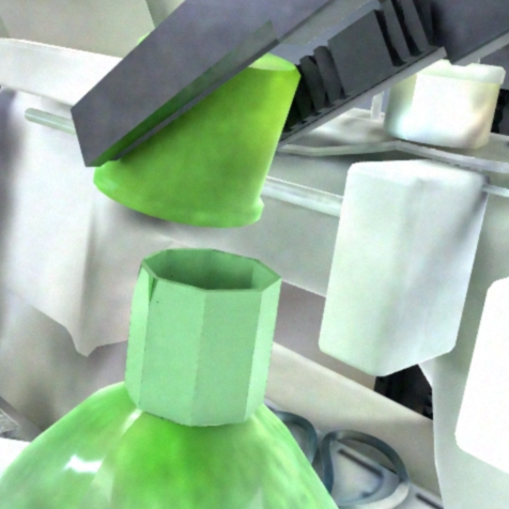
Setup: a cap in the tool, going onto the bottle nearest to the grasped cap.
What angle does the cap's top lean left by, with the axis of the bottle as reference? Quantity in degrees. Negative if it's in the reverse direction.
-6
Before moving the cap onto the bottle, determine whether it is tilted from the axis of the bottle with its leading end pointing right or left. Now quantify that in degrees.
6° left
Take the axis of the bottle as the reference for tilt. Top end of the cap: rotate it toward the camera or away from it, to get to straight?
Away
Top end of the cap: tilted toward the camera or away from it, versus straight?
Toward
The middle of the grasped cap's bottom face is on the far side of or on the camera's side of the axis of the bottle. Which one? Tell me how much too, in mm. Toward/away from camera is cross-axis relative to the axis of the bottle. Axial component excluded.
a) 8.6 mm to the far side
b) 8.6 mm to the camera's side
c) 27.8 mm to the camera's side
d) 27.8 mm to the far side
a
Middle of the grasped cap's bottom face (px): [177, 198]
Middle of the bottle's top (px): [208, 267]
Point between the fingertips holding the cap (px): [173, 135]
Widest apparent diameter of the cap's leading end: 172 px
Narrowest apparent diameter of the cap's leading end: 55 px
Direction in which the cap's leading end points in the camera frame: [-0.22, 0.91, 0.36]
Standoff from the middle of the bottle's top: 12.2 mm
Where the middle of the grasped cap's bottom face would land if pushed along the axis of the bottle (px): [171, 251]
